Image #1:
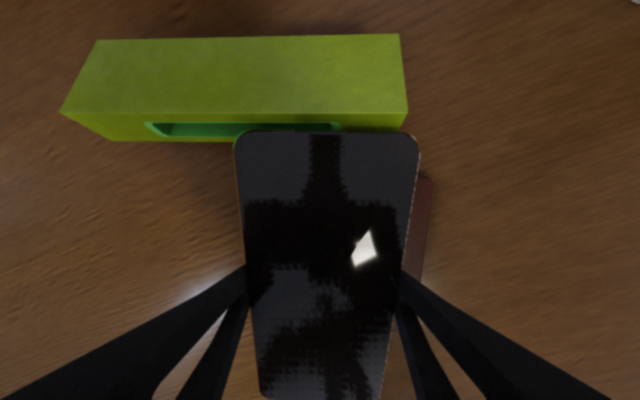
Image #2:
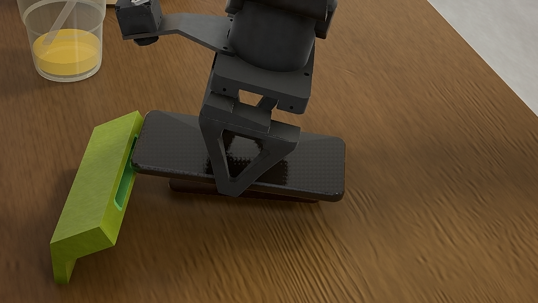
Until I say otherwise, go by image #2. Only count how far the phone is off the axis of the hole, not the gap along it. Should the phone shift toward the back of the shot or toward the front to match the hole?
Toward the front
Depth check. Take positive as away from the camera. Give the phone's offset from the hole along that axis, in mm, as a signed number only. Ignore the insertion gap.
+28.8
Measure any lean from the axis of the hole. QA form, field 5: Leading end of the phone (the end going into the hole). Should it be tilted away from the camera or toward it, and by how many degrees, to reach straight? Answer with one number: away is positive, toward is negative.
17.8°
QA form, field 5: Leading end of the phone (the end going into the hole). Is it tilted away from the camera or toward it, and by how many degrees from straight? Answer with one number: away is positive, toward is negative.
-17.8°
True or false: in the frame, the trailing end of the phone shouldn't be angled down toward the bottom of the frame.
True
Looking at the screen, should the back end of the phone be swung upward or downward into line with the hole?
upward
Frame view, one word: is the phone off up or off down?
up
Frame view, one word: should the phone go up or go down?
down
